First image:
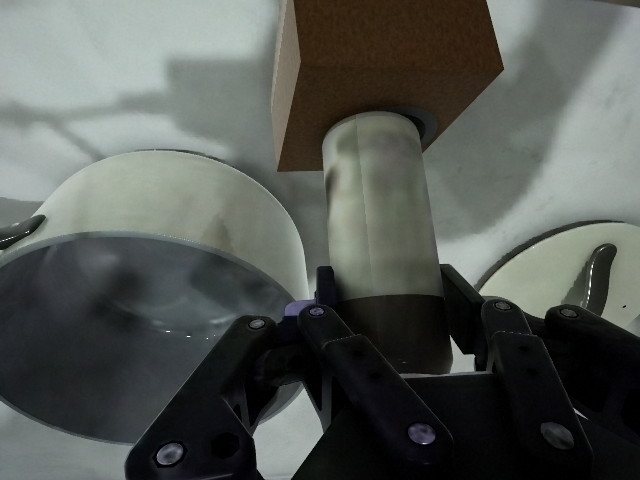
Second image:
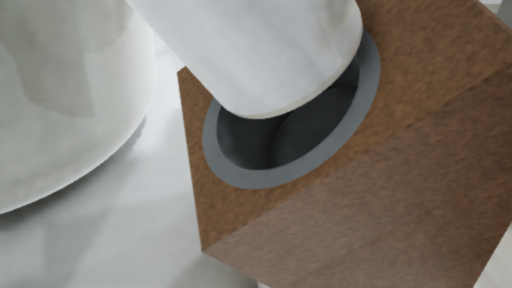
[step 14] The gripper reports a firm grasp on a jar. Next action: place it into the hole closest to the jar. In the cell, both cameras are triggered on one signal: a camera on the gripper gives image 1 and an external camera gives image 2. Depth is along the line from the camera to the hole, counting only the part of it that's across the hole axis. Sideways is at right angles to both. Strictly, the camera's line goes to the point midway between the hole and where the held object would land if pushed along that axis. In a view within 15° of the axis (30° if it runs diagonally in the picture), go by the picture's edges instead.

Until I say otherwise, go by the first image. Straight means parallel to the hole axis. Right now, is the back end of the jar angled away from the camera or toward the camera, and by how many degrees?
Toward the camera, 5 degrees
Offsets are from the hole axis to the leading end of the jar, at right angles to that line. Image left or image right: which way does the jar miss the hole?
Image left
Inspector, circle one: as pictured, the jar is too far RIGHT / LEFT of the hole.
Left
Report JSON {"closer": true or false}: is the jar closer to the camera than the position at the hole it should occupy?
{"closer": true}
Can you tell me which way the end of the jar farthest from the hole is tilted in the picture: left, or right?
Left
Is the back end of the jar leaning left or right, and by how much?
Left, 4°
